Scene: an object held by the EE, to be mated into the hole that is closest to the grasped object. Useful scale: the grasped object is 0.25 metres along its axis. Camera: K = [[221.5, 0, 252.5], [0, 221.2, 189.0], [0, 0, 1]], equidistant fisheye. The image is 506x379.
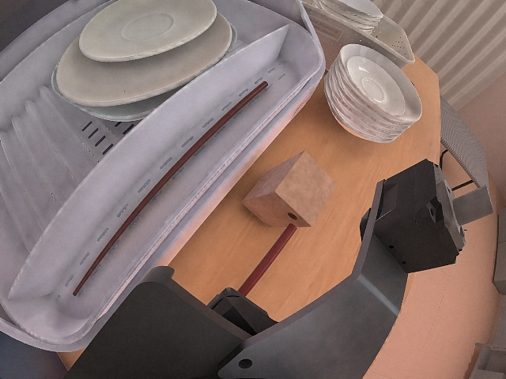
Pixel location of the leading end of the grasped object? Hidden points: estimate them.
(293, 226)
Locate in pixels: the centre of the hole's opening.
(292, 216)
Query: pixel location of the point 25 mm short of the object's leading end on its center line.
(271, 255)
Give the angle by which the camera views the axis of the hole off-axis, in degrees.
69
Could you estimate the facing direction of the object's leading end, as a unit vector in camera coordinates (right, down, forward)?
[0.61, -0.72, 0.34]
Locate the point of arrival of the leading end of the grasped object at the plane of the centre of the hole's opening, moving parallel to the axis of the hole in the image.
(296, 220)
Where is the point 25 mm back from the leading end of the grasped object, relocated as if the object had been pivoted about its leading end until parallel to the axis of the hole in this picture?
(272, 256)
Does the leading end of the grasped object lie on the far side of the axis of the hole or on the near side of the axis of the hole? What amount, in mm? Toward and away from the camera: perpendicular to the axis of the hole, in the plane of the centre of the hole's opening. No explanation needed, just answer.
1.9 mm to the far side
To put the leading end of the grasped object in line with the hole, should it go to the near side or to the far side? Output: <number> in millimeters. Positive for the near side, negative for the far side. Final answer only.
1.9
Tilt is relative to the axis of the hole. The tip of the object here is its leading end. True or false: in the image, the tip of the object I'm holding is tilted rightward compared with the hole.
True
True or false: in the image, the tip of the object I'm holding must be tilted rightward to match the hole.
False
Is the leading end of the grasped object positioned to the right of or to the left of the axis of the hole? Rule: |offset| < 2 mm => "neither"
Right
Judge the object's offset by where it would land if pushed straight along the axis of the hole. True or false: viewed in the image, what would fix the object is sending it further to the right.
False
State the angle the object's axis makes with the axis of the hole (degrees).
2
